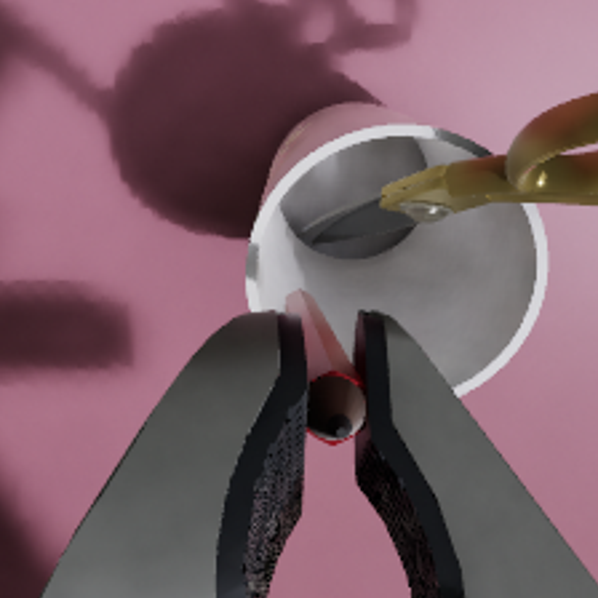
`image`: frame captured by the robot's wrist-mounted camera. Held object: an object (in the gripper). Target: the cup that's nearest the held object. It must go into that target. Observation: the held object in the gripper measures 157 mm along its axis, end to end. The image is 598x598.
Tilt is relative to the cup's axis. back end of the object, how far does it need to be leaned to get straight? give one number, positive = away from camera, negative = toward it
+16°
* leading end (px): (299, 305)
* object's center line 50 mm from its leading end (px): (305, 323)
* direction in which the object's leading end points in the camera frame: [0.03, 0.01, 1.00]
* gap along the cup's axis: 8.8 mm
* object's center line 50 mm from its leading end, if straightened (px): (311, 388)
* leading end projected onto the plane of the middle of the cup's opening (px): (297, 293)
